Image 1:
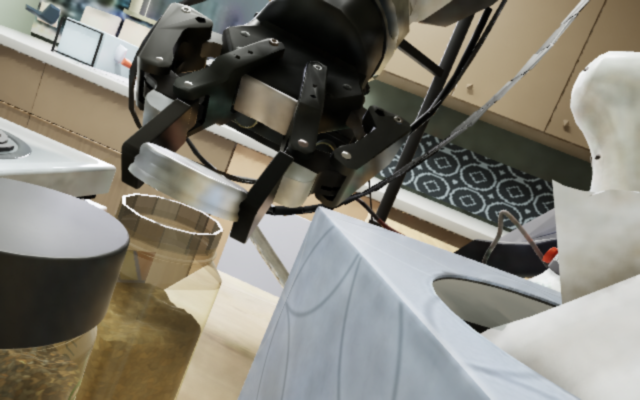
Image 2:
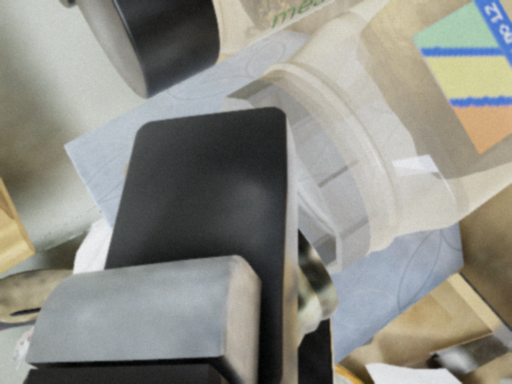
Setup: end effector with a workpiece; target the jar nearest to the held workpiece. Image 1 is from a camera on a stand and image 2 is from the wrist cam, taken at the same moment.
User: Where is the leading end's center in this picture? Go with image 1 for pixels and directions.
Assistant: x=185, y=195
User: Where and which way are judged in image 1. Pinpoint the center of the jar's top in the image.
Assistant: x=173, y=213
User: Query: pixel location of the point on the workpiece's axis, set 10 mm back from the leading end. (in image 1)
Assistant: x=197, y=171
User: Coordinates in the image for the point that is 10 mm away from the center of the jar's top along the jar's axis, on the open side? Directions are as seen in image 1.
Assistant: x=182, y=188
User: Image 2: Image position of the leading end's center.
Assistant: x=248, y=220
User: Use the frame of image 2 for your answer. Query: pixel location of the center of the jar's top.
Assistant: x=276, y=188
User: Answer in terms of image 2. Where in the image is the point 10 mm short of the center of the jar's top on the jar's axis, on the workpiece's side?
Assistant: x=231, y=217
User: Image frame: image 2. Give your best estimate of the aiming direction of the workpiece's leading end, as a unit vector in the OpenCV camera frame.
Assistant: [0.73, -0.63, 0.27]
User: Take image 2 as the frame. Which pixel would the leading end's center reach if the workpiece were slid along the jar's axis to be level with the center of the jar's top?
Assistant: x=282, y=198
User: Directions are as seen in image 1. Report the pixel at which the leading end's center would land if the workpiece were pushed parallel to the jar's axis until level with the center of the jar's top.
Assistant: x=178, y=213
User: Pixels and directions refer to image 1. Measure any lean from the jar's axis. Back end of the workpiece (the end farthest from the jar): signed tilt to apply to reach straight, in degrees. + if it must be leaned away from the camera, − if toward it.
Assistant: -6°
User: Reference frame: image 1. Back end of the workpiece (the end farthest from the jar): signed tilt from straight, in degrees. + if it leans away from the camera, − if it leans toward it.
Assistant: 6°
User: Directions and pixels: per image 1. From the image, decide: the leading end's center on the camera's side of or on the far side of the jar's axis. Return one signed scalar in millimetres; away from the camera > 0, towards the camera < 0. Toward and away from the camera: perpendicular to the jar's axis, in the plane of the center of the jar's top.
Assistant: +1.4
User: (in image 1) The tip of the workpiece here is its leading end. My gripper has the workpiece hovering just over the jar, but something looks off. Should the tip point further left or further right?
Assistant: Further right.
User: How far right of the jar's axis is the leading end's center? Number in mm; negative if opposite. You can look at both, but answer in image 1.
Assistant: +1.7
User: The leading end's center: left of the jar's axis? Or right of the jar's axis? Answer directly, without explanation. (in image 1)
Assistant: right
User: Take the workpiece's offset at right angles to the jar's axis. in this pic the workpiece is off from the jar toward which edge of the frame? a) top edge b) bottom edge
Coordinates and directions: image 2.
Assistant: b
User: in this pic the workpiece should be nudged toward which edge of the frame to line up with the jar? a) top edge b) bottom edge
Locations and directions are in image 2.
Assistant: a
